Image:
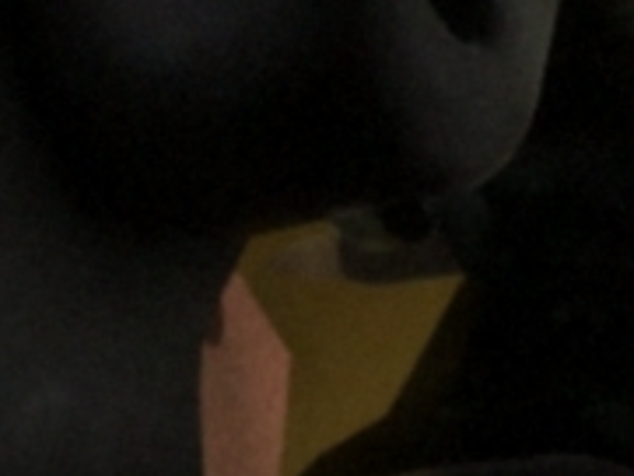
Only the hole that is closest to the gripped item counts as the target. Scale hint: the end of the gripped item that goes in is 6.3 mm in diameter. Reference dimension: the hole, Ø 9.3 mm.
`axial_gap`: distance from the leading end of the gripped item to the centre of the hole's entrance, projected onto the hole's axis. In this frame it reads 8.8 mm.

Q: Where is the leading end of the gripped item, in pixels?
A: (262, 264)

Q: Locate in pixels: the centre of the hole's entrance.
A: (211, 314)

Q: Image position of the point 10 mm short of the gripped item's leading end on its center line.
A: (311, 257)

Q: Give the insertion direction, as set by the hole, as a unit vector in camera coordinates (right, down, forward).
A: [-0.97, 0.20, 0.16]

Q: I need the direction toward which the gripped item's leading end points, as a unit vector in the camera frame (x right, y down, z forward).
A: [-0.80, 0.24, 0.55]

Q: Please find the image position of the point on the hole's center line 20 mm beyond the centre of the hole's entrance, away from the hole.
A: (337, 293)

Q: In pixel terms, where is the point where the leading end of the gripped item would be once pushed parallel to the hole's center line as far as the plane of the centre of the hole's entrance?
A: (207, 274)

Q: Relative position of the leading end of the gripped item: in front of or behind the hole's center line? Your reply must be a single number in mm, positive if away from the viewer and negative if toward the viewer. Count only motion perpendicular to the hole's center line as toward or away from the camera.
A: 0.3

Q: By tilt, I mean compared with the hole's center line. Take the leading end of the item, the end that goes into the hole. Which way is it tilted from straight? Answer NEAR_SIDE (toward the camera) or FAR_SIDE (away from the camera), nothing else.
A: FAR_SIDE
